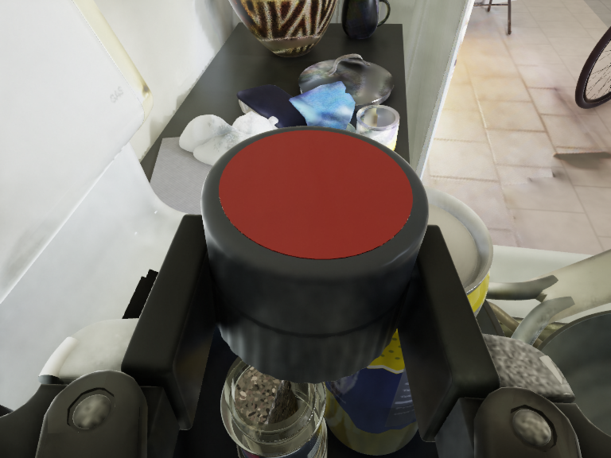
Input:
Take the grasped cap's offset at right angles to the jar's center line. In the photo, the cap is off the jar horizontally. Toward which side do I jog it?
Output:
The left side
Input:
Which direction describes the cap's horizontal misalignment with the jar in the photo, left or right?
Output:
Right
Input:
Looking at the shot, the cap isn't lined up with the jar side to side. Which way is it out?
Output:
Right
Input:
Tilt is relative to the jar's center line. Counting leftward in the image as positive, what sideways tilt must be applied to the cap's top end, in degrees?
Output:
4°
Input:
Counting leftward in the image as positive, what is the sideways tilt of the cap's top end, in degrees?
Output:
-4°
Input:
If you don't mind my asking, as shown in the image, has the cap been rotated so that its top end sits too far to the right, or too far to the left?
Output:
Its top end sits 4° too far to the right.
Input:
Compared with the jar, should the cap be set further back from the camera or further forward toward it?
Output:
Further back
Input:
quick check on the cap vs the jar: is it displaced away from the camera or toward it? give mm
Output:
toward the camera, 7.5 mm
